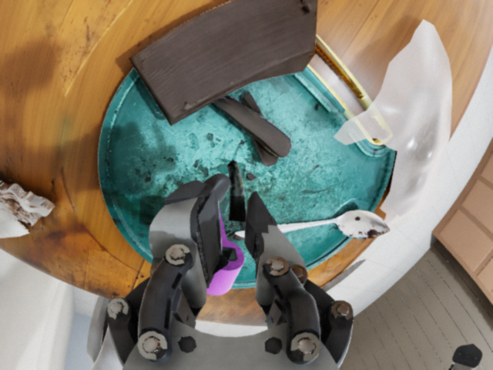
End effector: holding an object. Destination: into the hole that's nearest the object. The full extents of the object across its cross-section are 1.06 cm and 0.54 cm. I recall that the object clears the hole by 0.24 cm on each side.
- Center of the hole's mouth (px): x=223, y=253
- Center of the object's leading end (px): x=237, y=219
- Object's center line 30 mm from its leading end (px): x=234, y=177
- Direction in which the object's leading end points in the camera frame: [0.02, 0.82, 0.57]
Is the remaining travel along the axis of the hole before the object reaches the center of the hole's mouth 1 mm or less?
No
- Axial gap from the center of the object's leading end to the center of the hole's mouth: 30.4 mm
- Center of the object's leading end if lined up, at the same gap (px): x=237, y=219
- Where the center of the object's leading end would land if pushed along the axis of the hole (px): x=223, y=253
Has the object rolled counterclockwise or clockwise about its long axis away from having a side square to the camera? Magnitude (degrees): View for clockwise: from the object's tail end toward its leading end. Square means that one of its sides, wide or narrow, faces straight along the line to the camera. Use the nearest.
Clockwise, 9°
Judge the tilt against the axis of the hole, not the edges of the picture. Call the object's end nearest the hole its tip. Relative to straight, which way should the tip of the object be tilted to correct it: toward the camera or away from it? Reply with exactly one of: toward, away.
toward
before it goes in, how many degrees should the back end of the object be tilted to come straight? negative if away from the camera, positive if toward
-11°
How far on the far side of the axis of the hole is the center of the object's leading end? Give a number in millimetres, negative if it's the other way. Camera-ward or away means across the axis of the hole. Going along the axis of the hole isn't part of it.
0.5
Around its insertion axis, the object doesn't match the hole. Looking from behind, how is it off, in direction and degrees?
Clockwise by 16°
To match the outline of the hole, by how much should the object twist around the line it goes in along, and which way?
Anticlockwise, 16°.
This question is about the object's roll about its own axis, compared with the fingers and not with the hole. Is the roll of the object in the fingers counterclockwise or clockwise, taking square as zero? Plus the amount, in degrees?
Clockwise, 6°
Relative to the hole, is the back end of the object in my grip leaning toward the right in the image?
No
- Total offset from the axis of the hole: 0.5 mm
